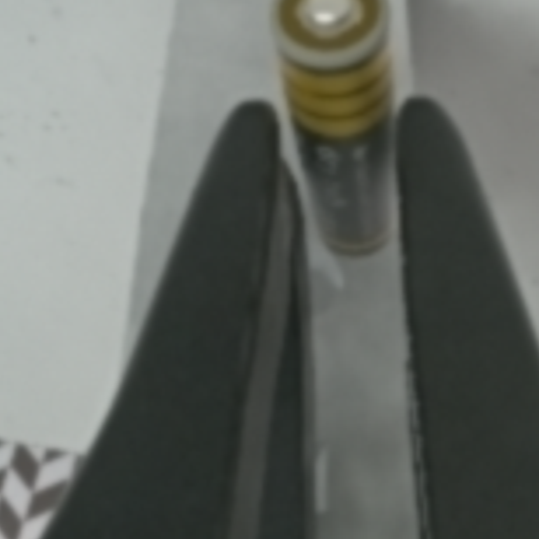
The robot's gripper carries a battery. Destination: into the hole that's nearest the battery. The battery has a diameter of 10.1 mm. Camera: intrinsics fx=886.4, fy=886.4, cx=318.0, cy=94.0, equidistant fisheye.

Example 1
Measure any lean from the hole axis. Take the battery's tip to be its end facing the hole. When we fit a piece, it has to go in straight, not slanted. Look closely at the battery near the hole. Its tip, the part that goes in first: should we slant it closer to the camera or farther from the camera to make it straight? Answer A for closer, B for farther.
A

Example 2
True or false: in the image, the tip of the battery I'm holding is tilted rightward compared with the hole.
True

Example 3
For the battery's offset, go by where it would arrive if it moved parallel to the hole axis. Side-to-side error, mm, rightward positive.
5.5 mm

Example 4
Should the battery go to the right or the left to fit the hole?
It should go to the left.

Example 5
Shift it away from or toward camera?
Toward

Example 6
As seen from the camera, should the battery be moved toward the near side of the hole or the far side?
near
